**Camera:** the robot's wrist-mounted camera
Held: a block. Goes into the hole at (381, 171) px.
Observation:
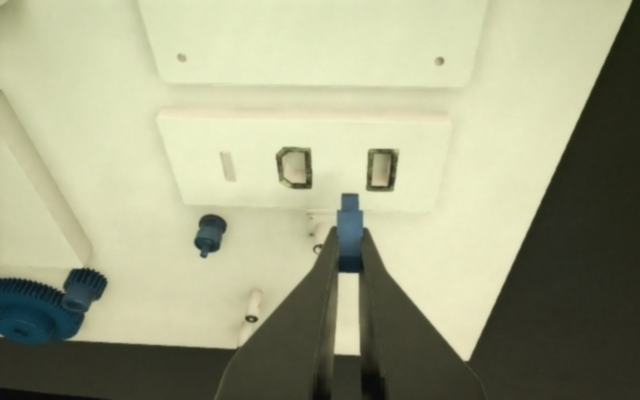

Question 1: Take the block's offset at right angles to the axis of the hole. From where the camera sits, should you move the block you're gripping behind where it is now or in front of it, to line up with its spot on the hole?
Behind

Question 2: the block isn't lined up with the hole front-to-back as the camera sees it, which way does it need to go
back, away from the camera

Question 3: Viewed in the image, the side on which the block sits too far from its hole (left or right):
Left

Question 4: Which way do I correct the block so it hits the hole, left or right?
right

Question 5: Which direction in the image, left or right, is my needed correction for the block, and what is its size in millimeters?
Right, 13 mm
